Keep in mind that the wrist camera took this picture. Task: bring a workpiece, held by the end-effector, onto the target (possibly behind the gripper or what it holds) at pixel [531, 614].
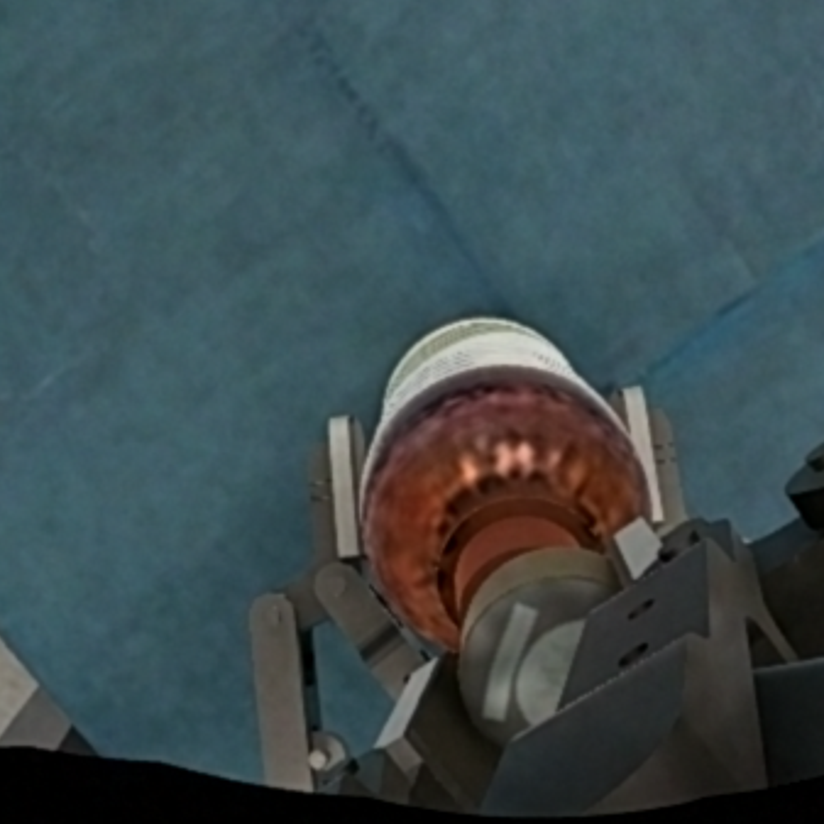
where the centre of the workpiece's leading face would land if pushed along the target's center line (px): (550, 603)
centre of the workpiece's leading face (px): (562, 642)
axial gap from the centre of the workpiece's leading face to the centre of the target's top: 15.3 mm
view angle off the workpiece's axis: 17 degrees
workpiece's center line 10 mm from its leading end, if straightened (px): (571, 672)
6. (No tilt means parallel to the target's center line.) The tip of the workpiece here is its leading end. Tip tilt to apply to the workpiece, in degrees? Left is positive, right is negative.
+4°
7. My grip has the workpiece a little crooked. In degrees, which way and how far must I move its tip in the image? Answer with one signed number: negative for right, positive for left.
4°
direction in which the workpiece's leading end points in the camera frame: [-0.05, -0.02, 1.00]
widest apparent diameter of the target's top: 146 px
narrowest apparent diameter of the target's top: 131 px
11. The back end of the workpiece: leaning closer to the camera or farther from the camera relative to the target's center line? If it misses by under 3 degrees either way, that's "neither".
closer
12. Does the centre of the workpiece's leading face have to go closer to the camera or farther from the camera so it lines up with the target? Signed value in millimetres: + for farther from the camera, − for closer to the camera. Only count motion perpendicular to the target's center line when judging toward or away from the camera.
1.1
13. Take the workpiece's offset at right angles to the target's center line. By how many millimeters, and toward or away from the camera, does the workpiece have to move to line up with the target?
1.1 mm away from the camera.
